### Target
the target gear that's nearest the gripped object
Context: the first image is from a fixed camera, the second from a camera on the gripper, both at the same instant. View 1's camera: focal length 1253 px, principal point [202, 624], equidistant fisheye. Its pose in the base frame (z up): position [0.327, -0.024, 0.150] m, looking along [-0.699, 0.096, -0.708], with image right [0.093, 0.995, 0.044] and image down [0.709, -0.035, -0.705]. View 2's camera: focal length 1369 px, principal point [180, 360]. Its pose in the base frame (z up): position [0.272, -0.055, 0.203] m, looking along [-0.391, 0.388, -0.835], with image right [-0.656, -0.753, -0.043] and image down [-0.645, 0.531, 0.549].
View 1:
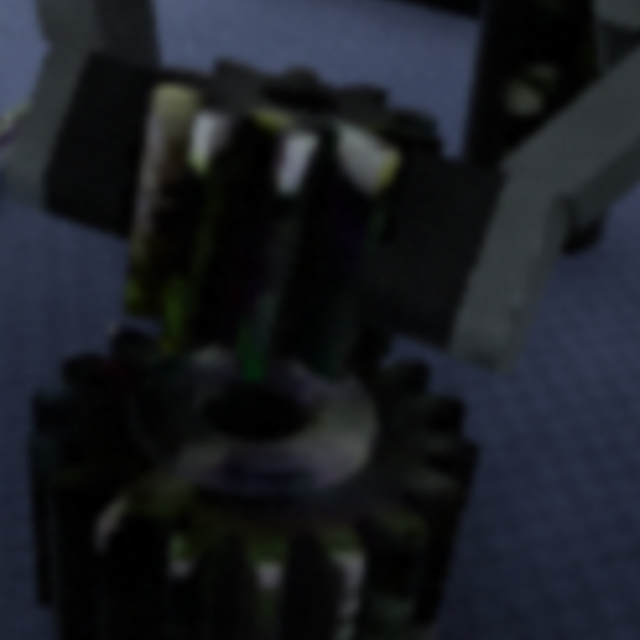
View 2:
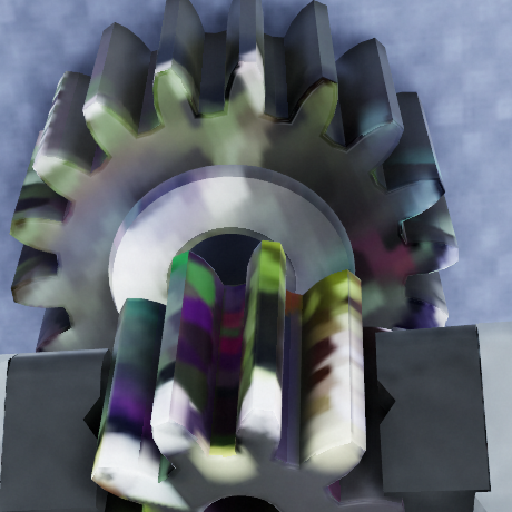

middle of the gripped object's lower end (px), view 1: [258, 317]
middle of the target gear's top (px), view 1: [255, 403]
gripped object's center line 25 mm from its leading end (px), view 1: [301, 99]
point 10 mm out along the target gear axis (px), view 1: [262, 326]
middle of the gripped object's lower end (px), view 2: [252, 351]
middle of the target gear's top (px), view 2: [231, 284]
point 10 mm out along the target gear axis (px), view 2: [229, 332]
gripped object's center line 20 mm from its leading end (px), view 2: [244, 488]
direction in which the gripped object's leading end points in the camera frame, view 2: [0.08, -0.66, 0.75]
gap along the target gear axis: 9 mm
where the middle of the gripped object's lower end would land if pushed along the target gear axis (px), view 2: [252, 309]
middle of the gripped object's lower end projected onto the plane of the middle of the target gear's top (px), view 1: [252, 383]
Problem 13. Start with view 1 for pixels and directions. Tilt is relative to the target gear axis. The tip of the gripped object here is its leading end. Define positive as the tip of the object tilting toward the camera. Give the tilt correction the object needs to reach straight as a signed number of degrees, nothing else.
-6
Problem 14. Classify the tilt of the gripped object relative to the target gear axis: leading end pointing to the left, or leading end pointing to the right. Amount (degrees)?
left, 6°
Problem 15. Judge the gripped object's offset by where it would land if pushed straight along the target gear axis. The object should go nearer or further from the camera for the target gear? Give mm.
Nearer, 4 mm.
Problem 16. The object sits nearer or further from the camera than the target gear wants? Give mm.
Further, 4 mm.
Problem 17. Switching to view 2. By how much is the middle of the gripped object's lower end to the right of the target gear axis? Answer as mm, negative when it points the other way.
2
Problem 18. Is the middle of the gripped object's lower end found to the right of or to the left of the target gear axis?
right
